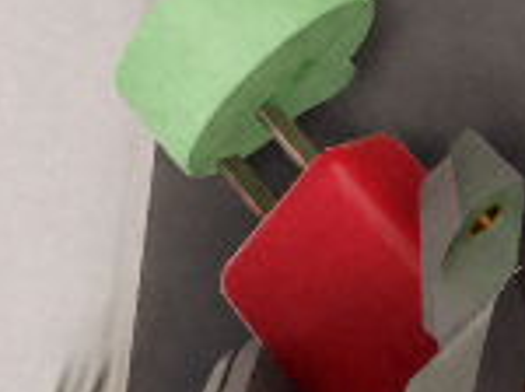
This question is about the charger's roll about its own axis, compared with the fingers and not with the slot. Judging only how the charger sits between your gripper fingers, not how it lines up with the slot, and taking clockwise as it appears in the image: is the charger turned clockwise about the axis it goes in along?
No
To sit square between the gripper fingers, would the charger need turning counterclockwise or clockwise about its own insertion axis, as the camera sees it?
Clockwise
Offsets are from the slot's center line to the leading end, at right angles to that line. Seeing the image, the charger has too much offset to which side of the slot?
The left
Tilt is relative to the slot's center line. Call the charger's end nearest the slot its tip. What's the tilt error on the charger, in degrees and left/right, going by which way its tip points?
2° right
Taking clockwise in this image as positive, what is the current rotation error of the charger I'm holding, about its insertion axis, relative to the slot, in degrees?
-10°
